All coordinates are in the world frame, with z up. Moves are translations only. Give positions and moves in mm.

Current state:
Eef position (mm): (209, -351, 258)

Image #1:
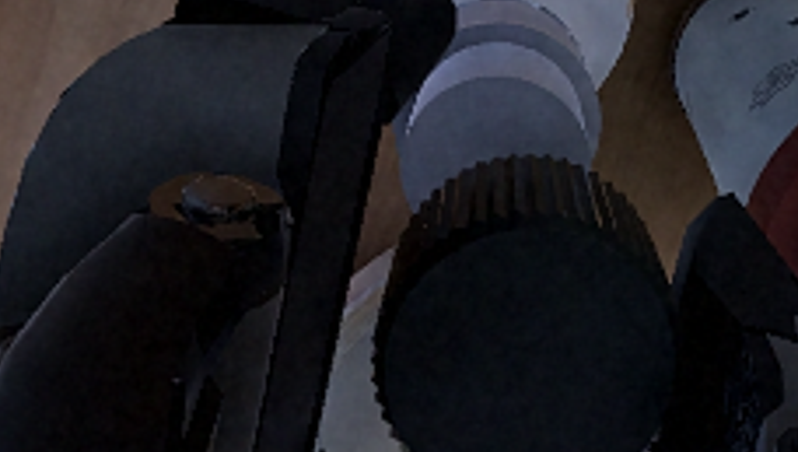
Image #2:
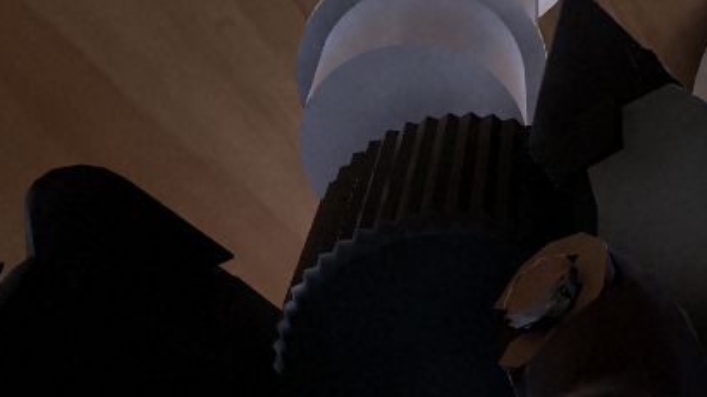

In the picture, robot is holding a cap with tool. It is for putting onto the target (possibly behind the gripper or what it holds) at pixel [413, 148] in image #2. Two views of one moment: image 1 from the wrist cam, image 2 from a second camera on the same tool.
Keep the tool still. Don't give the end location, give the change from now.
(0, 0, 0)
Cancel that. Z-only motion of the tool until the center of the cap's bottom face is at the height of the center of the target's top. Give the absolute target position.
(209, -351, 237)
